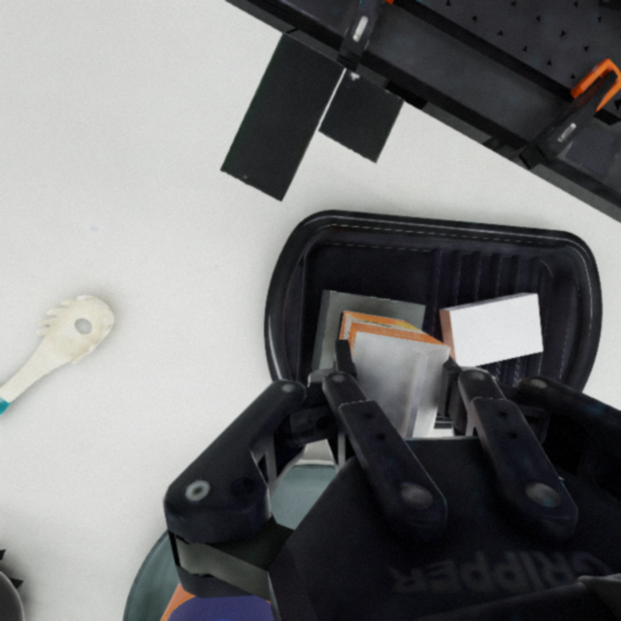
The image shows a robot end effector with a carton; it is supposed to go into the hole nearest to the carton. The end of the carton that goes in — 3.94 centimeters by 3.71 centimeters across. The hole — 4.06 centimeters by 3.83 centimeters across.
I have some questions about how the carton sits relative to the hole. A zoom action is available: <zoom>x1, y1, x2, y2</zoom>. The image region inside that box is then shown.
<zoom>240, 180, 530, 470</zoom>
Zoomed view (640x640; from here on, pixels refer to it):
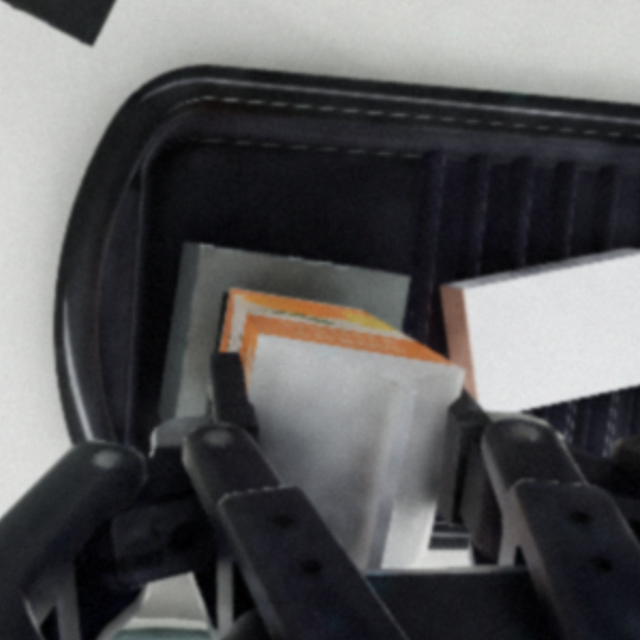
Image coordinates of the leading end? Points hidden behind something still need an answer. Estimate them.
(285, 360)
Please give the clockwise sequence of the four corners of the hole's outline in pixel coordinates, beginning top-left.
(223, 292), (351, 309), (331, 431), (204, 416)
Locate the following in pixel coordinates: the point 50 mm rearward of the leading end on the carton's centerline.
(318, 405)
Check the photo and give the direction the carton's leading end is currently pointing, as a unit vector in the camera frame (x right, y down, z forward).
[0.03, -0.11, 0.99]
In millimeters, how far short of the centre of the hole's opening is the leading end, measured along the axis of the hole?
8.3 mm
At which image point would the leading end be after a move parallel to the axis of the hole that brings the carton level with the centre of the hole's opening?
(277, 354)
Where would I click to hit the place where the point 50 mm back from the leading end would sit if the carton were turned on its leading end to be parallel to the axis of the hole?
(348, 403)
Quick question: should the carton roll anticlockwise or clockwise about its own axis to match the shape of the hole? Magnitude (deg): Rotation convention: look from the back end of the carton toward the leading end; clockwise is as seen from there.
anticlockwise, 1°
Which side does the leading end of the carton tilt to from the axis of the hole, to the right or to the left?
right
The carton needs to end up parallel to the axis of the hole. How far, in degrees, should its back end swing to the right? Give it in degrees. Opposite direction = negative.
+8
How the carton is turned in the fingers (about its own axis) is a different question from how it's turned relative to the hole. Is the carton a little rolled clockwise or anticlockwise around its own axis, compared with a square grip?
clockwise
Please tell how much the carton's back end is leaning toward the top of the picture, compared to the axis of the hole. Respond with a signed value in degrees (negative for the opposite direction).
0
